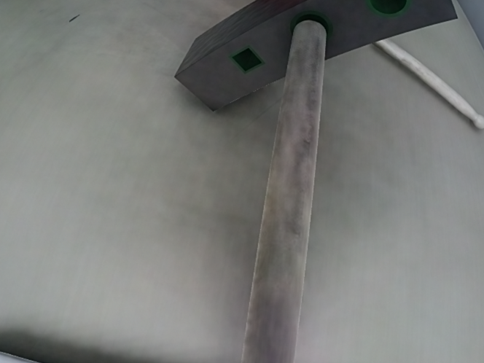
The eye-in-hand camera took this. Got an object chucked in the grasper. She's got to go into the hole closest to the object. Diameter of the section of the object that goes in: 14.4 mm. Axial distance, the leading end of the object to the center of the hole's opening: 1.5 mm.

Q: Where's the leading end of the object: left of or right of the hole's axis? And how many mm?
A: Left, 0.4 mm
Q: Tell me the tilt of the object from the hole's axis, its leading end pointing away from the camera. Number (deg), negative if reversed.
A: -6
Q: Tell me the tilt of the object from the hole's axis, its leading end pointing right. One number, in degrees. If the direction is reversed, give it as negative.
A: -1
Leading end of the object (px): (310, 30)
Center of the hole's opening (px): (311, 28)
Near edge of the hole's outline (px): (313, 14)
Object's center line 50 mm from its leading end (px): (300, 108)
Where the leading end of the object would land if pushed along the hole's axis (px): (310, 28)
